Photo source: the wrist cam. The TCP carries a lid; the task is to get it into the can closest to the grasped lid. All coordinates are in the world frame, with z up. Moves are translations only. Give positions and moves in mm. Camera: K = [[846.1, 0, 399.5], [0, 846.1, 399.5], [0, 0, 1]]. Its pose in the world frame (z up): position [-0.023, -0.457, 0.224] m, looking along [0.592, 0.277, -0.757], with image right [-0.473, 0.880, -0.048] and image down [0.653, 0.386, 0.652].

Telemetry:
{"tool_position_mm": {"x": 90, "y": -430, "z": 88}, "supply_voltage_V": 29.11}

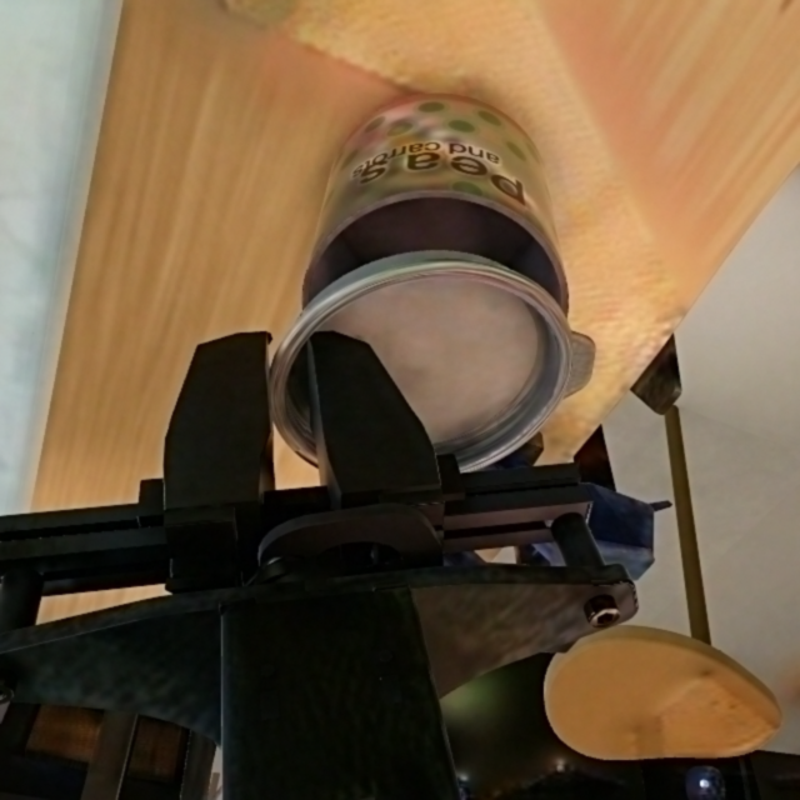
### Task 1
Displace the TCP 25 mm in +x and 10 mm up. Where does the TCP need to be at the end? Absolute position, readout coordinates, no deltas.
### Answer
{"x": 115, "y": -430, "z": 98}
